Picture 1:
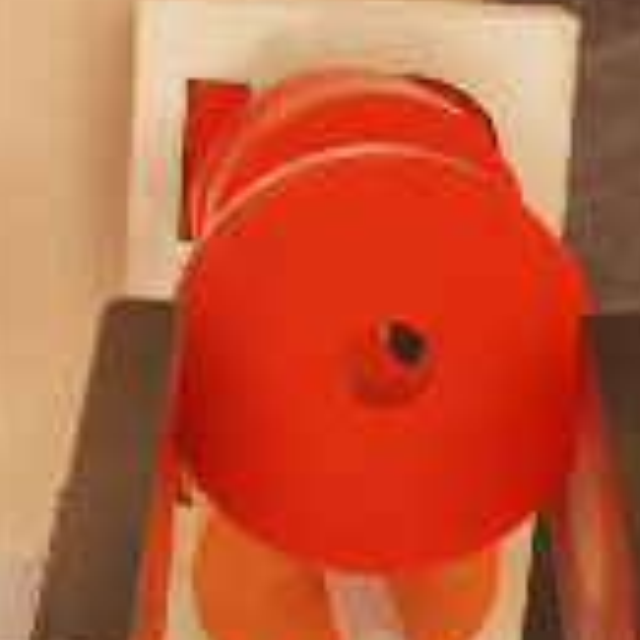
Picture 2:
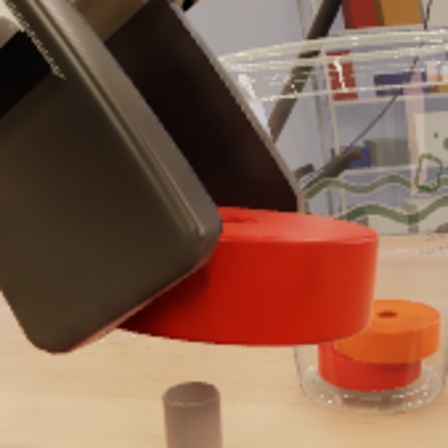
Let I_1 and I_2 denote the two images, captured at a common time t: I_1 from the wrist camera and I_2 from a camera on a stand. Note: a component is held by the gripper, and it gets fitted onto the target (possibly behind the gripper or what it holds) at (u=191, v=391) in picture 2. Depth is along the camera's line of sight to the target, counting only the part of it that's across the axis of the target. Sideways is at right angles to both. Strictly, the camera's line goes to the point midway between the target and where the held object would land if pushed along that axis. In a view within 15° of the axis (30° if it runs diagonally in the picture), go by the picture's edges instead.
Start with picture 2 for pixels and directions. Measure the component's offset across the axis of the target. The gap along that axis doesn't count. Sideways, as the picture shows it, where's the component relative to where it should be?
Too far right

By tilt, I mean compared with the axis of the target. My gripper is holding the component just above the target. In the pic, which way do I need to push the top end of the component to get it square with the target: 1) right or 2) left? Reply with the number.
2

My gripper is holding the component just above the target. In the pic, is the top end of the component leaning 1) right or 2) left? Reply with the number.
1

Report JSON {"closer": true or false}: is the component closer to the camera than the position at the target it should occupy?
{"closer": false}

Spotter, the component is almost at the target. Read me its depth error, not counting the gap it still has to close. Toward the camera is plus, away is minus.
-4.9 mm
